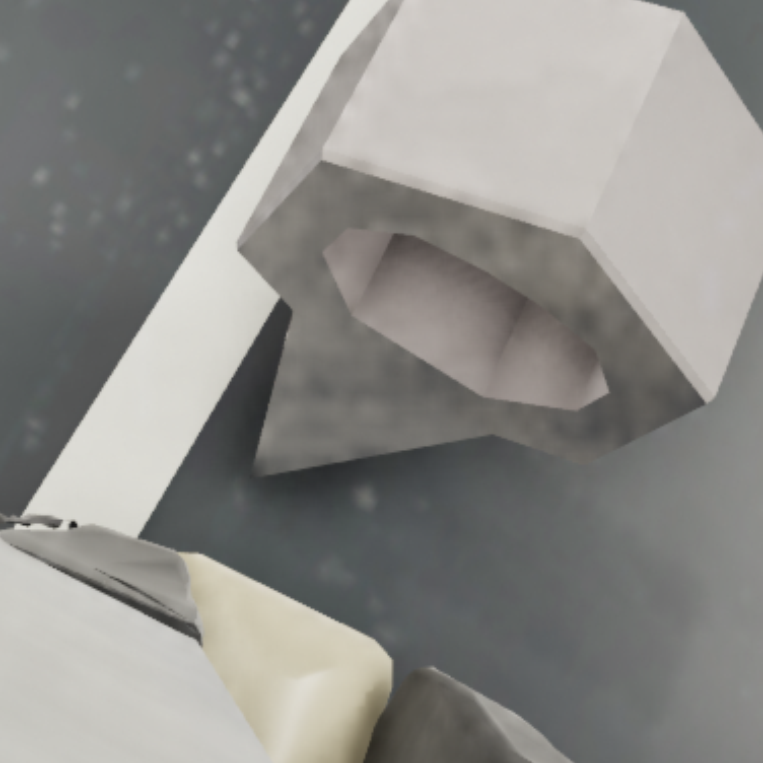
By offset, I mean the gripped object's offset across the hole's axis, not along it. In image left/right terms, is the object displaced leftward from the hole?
Yes

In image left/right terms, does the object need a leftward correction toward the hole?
No

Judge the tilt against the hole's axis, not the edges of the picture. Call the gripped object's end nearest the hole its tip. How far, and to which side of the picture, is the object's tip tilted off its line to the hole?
5° to the left

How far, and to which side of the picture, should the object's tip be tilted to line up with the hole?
5° to the right

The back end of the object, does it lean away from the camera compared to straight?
No

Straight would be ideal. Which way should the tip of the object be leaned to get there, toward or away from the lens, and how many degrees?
Toward the lens, 2°

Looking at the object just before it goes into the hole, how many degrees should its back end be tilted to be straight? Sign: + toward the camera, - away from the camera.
-2°
